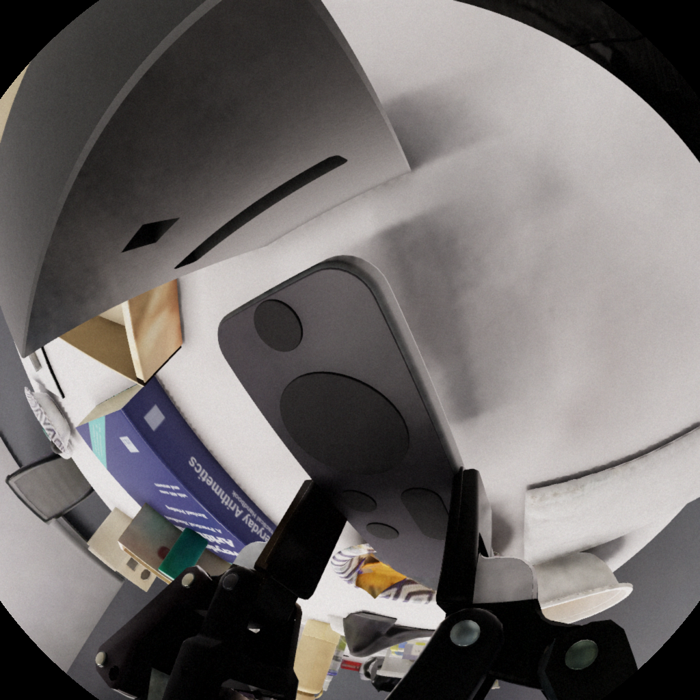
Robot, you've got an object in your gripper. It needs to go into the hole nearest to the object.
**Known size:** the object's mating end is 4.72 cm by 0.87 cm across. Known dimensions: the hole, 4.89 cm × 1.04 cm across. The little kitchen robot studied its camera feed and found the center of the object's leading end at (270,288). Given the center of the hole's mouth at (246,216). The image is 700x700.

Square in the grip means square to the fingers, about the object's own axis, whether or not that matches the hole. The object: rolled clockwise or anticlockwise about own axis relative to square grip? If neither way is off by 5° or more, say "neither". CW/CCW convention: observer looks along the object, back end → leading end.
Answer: neither
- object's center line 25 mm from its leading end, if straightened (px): (322,381)

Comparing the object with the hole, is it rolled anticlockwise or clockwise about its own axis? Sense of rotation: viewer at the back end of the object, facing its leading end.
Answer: anticlockwise
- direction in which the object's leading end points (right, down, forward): [-0.45, -0.84, -0.31]

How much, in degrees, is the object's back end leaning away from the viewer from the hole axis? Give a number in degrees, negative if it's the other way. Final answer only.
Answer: -1
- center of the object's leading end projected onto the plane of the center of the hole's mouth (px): (235,221)

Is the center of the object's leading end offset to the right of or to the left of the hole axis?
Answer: left

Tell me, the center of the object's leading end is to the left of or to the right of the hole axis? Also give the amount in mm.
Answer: left, 2.6 mm
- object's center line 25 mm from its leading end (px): (324,381)

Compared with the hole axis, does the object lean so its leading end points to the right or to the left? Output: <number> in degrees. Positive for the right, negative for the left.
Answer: -1

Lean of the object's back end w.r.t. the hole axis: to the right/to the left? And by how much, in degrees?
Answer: right, 1°
